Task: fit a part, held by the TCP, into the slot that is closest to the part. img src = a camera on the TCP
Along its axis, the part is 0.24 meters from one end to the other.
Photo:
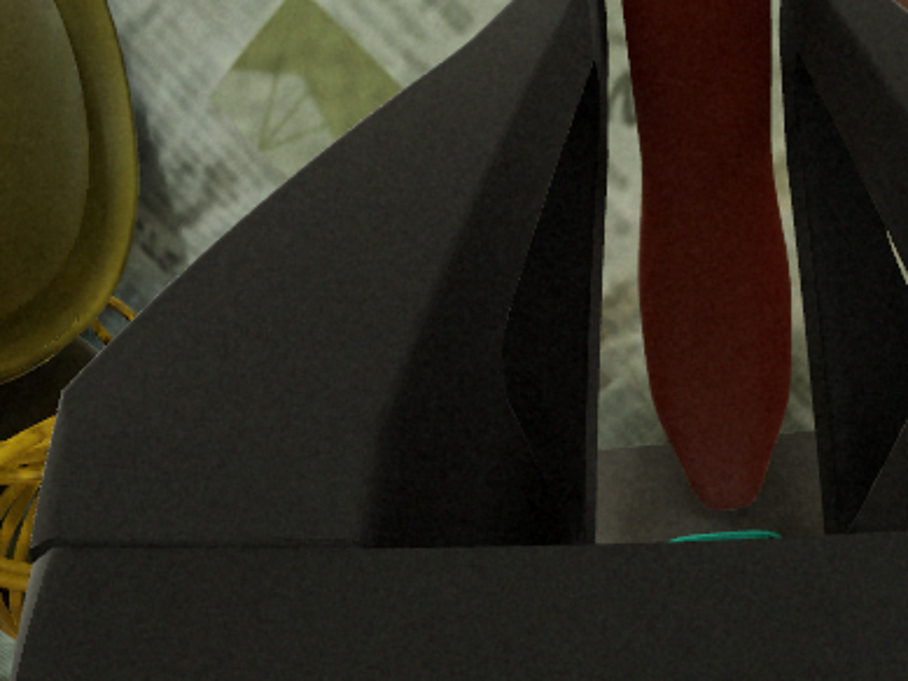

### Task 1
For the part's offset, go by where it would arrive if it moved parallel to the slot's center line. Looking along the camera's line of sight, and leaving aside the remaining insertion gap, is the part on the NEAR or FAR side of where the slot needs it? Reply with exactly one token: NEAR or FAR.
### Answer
FAR
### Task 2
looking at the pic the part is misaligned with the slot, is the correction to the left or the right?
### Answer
to the left
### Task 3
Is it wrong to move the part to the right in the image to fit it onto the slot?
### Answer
Yes
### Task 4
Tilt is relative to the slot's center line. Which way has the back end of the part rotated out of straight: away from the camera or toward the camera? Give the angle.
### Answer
Toward the camera, 8°
